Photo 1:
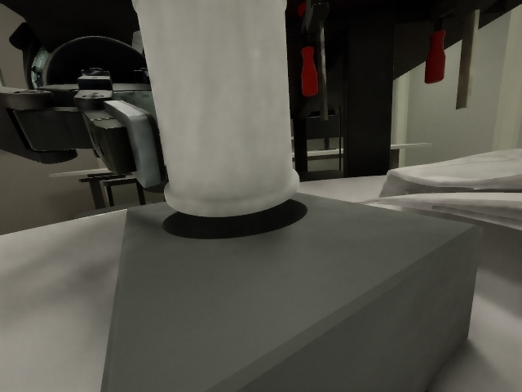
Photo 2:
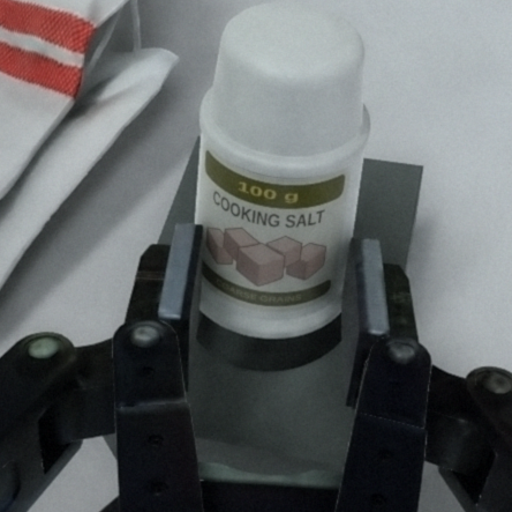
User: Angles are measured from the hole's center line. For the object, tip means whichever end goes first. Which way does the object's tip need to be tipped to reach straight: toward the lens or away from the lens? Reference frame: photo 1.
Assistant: Toward the lens, by 13°.
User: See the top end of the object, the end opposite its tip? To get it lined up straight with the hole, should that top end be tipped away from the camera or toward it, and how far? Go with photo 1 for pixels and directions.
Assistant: Away from the camera, 13 degrees.
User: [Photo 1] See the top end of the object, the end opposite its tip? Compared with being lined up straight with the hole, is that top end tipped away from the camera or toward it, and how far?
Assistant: Toward the camera, 13 degrees.
